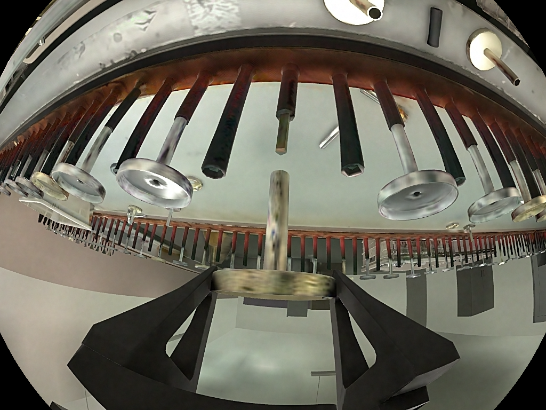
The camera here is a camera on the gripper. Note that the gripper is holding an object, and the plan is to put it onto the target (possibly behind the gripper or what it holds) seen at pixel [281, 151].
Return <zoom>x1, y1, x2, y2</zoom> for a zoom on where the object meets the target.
<zoom>220, 120, 320, 220</zoom>
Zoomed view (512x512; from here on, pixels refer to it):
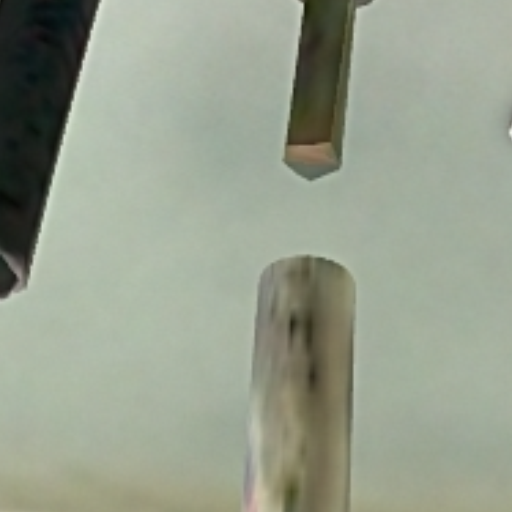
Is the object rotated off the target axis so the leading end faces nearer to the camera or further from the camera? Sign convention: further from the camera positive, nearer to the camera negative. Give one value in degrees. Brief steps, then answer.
Leading end at [306, 284]
30 mm back along its center line: [295, 498]
If it were straight, that would be at [290, 504]
The difference has a component of 5.7 px nearer to the camera
At about 3.07 px/mm, that's 5.7 / 3.07 = 1.9 mm
Its back end leans asin(1.9 / 30) = 4° that way, so its leading end points further from the camera
=> 4
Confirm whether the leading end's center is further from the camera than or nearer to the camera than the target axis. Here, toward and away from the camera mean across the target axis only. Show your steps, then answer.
Leading end at [306, 284], target at [312, 163]
Gap along the axis ≈ 21.5 mm
Pushed straight on, it lands at [316, 155]
Its miss has a component of 8.1 px nearer to the camera
Scale that way ≈ 4.47 px/mm
Offset = 8.1 / 4.47 = 1.8 mm
=> nearer
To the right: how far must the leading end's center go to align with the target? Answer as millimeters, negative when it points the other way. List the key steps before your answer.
Leading end at [306, 284], target at [312, 163]
Gap along the axis ≈ 21.5 mm
Pushed straight on, it lands at [316, 155]
Its miss has a component of 3.6 px to the right
Scale that way ≈ 7.17 px/mm
Offset = 3.6 / 7.17 = 0.5 mm
=> -0.5
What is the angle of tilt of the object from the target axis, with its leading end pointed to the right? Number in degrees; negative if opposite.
-1
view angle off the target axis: 51°
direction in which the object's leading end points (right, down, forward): [0.06, -0.88, 0.47]
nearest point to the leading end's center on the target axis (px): [302, 292]
